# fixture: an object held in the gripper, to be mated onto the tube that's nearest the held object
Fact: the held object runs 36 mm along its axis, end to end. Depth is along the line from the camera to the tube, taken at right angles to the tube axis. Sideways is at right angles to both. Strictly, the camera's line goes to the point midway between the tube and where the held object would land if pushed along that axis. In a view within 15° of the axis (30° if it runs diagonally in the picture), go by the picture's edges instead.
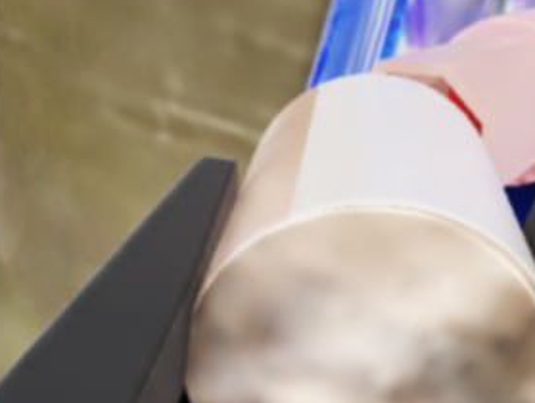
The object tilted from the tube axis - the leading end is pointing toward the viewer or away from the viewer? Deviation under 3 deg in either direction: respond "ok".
away
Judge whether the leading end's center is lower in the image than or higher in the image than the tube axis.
lower
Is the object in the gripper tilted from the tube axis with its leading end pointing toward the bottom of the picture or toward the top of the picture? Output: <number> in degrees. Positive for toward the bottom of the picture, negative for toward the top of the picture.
-18
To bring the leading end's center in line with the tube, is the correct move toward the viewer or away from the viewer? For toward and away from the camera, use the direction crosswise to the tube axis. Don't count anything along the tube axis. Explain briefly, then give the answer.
Leading end at (370, 192), tube at (411, 148)
Gap along the axis ≈ 8.2 mm
Pushed straight on, it lands at (402, 174)
Its miss has a component of 19.6 px away from the viewer
Scale that way ≈ 7.75 px/mm
Offset = 19.6 / 7.75 = 2.5 mm
Answer: toward
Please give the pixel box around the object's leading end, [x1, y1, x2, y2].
[251, 71, 491, 298]
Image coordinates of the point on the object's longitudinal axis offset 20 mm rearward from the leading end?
(371, 275)
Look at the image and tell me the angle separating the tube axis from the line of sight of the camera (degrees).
27
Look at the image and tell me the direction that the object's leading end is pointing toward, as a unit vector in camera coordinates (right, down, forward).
[0.03, -0.42, 0.90]
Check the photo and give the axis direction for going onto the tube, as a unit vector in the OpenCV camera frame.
[0.48, -0.30, 0.82]
